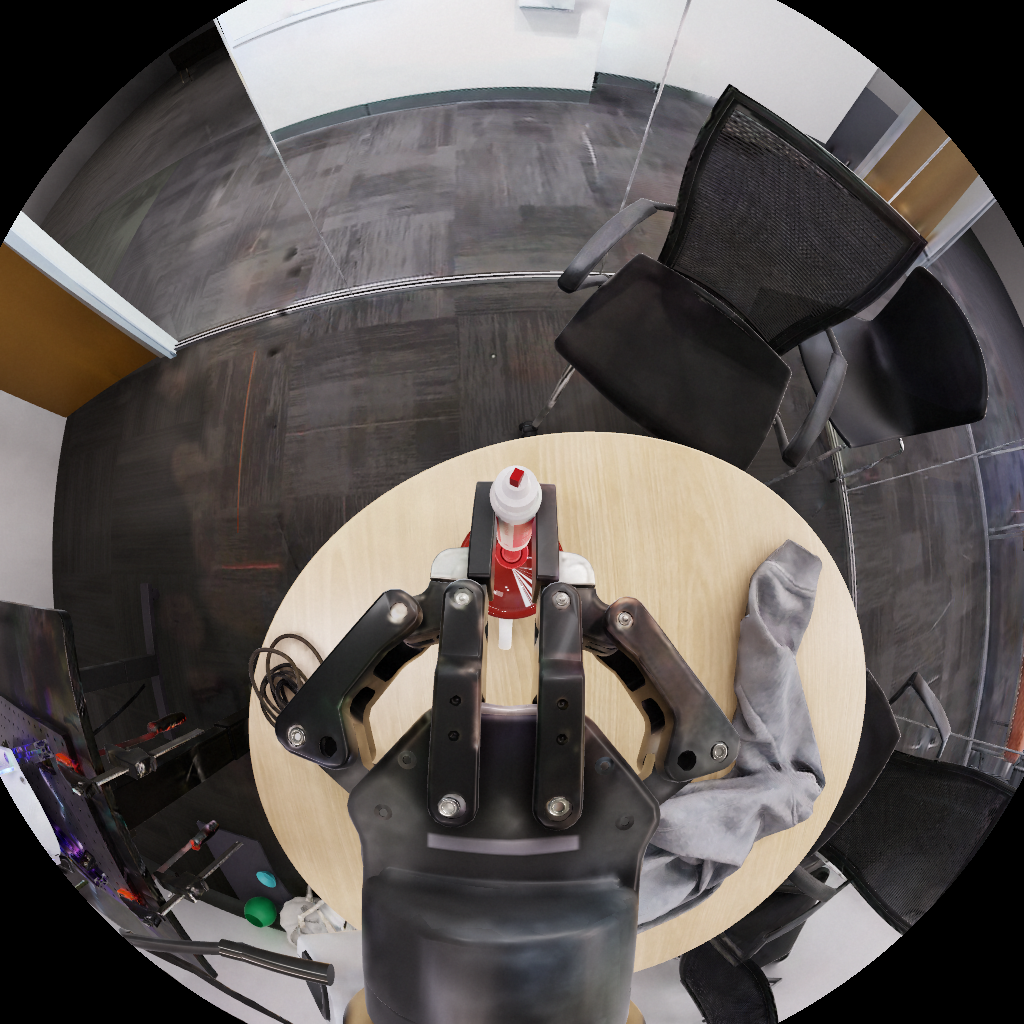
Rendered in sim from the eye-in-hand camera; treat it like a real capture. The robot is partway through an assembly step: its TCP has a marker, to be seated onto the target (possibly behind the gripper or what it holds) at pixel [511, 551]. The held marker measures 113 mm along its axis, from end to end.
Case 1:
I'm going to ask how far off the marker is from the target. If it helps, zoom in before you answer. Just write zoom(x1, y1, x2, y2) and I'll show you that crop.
zoom(470, 480, 570, 580)
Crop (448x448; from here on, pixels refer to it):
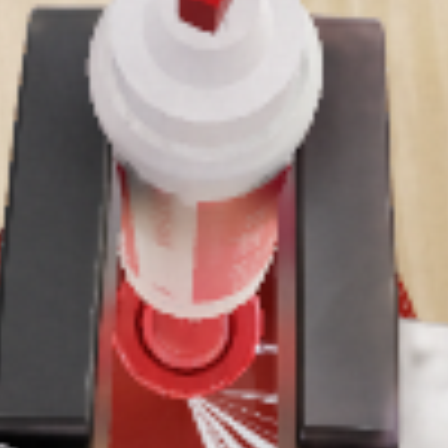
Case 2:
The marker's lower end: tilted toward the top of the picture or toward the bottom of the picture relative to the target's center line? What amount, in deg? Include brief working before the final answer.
Lower end at (195, 245)
50 mm back along its center line: (199, 168)
If it were straight, that would be at (204, 201)
The difference has a component of 33.1 px toward the top of the picture
At about 10.7 px/mm, that's 33.1 / 10.7 = 3.1 mm
Its back end leans asin(3.1 / 50) = 4° that way, so its lower end points toward the bottom of the picture
=> 4 deg down
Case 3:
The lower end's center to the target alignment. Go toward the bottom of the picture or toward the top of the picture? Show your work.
Lower end at (195, 245), target at (187, 321)
Gap along the axis ≈ 2.0 mm
Pushed straight on, it lands at (194, 246)
Its miss has a component of 74.3 px toward the top of the picture
Scale that way ≈ 8.21 px/mm
Offset = 74.3 / 8.21 = 9.0 mm
=> down
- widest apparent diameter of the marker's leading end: 150 px
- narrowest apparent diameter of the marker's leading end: 147 px
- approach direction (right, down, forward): [-0.01, 0.14, 0.99]
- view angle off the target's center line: 2 deg
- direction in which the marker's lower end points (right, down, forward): [0.00, 0.20, 0.98]
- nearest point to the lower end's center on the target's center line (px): (187, 320)
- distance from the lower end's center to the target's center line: 9.1 mm
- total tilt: 4 deg
